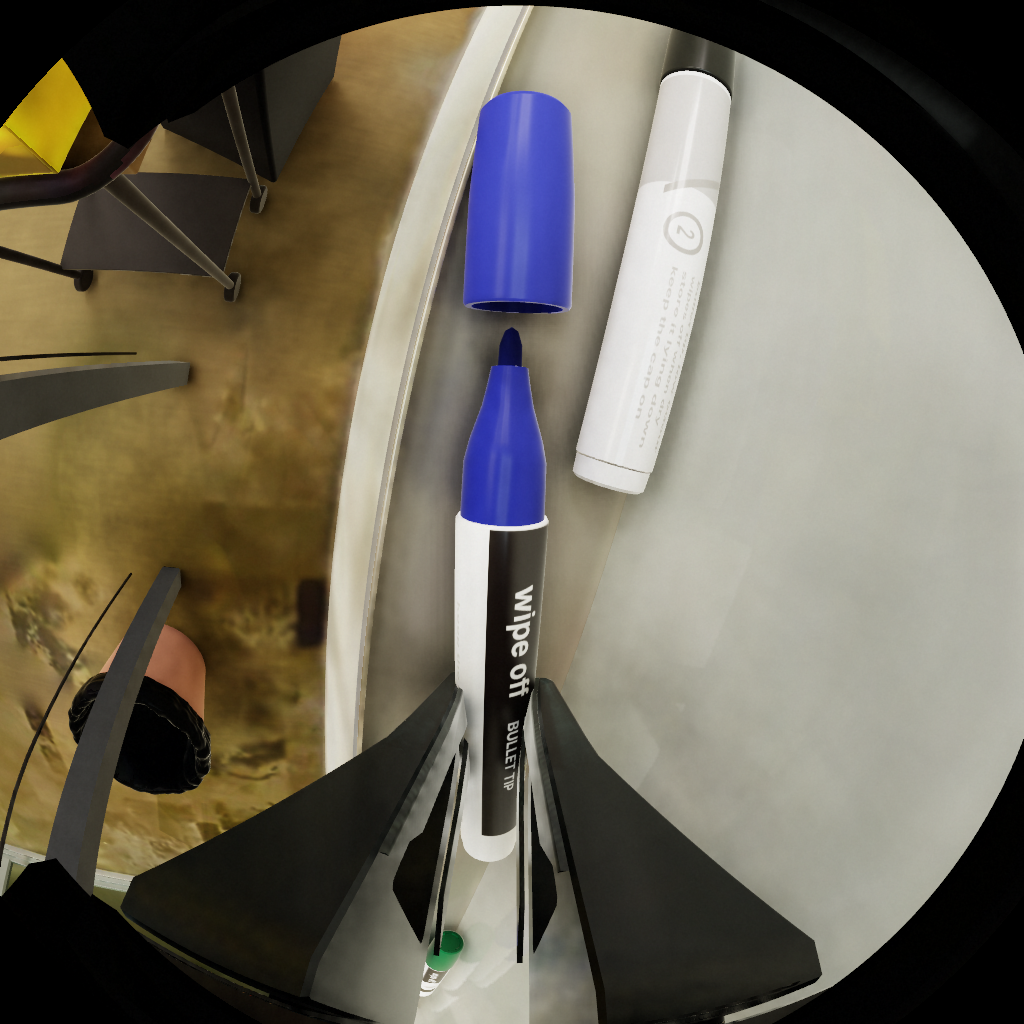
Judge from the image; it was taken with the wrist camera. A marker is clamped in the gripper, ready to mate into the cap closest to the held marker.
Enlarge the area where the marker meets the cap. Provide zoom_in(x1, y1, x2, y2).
zoom_in(410, 270, 650, 510)
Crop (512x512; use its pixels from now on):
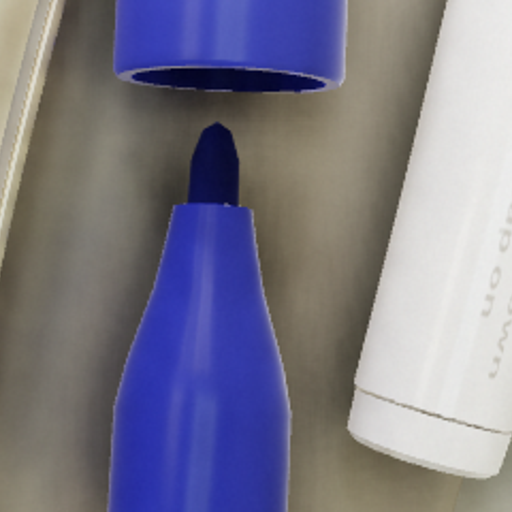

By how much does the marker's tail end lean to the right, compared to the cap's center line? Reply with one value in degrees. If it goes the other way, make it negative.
0

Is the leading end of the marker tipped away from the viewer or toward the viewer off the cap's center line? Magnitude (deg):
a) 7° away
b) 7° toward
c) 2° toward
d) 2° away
a

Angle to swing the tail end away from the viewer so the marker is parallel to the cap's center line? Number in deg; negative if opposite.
+7

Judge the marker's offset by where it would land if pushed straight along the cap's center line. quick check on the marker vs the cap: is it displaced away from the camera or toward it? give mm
away from the camera, 5 mm

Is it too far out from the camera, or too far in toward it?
Too far out from the camera, 5 mm.

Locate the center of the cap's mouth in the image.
x=228, y=79

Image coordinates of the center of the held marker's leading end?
x=217, y=121

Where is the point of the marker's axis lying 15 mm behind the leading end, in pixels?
x=208, y=296

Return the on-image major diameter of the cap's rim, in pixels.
195 px

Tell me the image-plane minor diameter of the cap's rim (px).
21 px

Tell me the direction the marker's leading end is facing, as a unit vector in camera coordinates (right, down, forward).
[0.05, -0.97, -0.23]

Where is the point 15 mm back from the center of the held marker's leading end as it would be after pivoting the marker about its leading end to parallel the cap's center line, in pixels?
x=209, y=295

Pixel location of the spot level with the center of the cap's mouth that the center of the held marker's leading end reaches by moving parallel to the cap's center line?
x=218, y=85

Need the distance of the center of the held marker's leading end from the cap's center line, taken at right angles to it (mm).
5 mm

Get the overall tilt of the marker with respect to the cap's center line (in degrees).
7°
